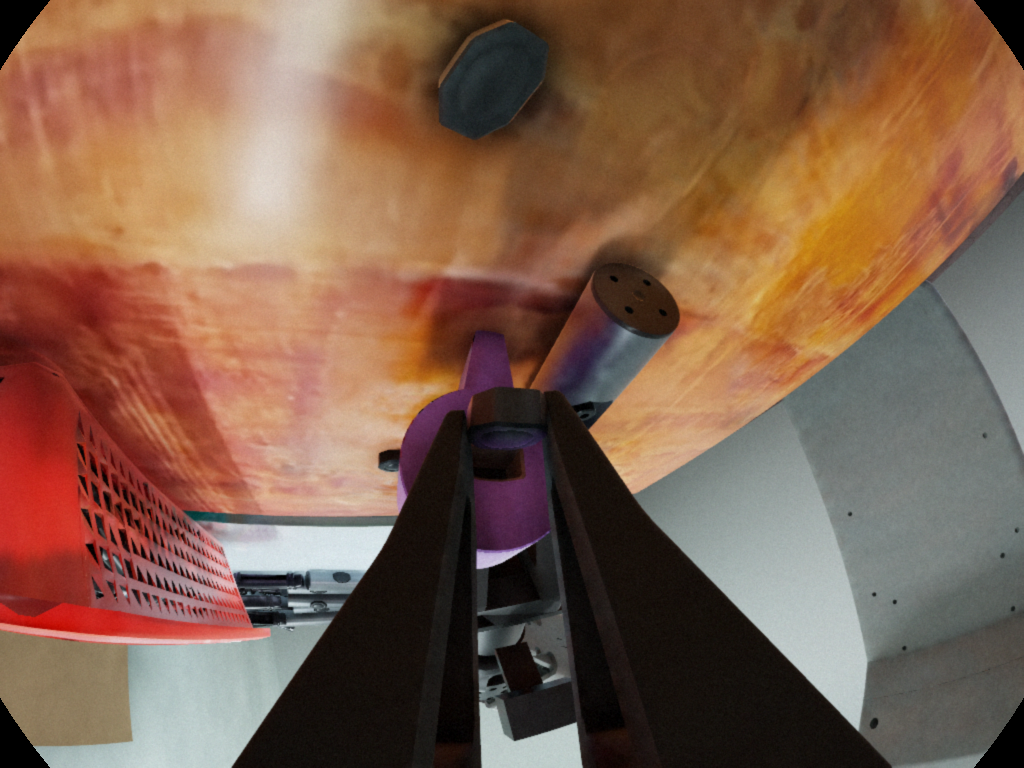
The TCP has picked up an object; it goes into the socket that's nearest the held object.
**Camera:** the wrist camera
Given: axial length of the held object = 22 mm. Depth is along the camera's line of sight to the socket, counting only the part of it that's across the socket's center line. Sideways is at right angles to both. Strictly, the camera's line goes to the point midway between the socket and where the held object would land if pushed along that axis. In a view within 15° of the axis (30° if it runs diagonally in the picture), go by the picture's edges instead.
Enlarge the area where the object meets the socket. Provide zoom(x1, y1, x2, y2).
zoom(390, 330, 590, 530)
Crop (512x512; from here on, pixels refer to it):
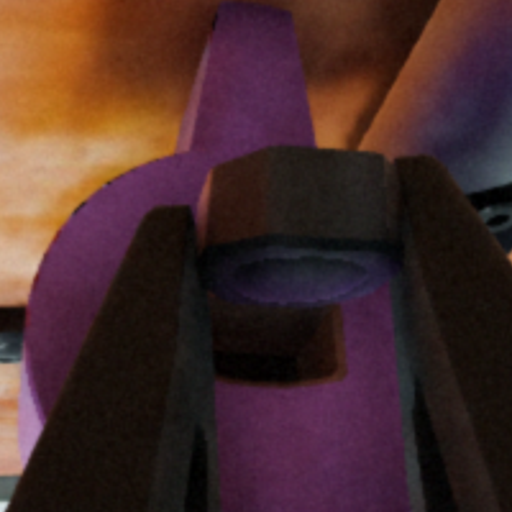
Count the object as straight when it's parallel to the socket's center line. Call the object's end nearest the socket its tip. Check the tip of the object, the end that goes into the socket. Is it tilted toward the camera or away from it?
Away from it
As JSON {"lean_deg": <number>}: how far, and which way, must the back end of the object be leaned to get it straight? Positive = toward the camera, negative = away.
{"lean_deg": -14.5}
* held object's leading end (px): [272, 269]
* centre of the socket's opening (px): [257, 340]
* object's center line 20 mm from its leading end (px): [322, 205]
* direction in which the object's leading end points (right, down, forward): [-0.20, 0.33, 0.92]
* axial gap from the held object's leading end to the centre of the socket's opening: 14 mm
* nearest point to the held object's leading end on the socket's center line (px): [296, 277]
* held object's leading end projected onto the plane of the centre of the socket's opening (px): [236, 333]
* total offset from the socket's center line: 2 mm
